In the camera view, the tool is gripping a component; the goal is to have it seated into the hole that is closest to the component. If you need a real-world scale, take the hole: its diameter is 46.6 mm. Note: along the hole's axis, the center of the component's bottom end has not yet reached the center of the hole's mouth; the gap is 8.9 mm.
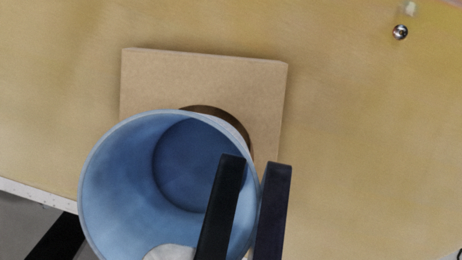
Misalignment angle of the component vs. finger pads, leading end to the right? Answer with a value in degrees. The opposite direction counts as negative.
+1
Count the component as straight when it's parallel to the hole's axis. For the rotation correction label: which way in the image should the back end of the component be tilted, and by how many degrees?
Right, 7°
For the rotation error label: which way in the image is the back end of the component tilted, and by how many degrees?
Left, 7°
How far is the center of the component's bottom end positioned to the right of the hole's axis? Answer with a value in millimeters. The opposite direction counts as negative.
+0.3
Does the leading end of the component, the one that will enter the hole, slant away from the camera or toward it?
away
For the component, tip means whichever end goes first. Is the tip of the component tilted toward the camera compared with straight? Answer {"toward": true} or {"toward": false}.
{"toward": false}
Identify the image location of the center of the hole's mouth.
(200, 158)
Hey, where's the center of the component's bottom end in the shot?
(200, 164)
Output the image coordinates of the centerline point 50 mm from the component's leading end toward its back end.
(178, 190)
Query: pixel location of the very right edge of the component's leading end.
(250, 169)
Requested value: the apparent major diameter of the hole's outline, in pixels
108 px
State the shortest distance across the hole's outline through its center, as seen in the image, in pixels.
103 px
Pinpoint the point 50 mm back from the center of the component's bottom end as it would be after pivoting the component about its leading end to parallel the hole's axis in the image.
(196, 214)
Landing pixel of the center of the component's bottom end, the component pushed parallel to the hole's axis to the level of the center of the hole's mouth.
(200, 158)
